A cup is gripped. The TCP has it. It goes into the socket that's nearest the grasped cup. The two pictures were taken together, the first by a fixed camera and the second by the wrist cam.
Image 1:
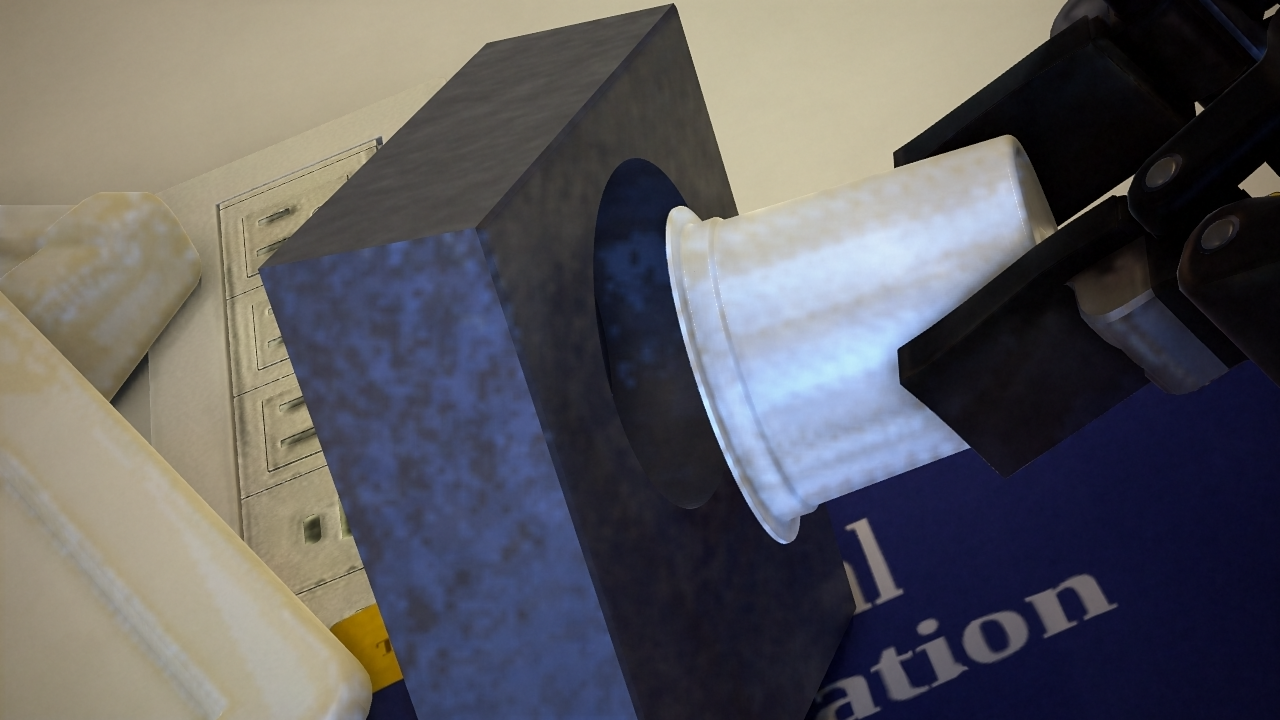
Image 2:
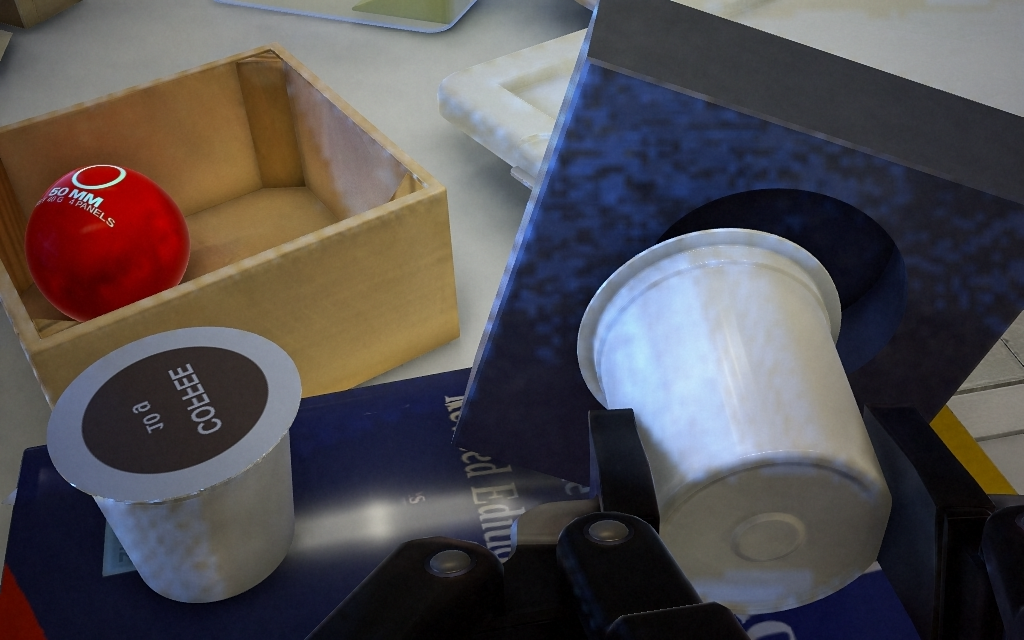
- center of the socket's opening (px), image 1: (666, 332)
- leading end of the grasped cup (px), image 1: (731, 375)
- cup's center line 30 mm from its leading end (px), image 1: (939, 307)
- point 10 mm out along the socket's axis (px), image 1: (732, 321)
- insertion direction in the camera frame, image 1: [-0.92, 0.15, 0.37]
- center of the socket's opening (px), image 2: (769, 299)
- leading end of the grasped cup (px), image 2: (707, 338)
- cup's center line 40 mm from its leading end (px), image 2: (757, 507)
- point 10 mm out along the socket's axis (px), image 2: (770, 334)
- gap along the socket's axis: 12 mm
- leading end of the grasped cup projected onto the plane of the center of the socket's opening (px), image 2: (709, 297)
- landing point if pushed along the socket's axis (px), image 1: (653, 388)
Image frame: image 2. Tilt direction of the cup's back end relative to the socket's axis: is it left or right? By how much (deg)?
right, 12 deg
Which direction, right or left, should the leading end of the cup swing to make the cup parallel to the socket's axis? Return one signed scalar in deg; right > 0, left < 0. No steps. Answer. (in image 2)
+12
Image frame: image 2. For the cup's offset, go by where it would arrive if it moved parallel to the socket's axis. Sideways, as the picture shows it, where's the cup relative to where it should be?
Too far left
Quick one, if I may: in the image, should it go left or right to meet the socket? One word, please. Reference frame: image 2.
right
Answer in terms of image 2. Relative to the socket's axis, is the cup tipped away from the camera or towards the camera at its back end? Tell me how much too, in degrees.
0 deg
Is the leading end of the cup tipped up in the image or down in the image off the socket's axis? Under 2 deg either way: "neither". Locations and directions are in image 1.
down
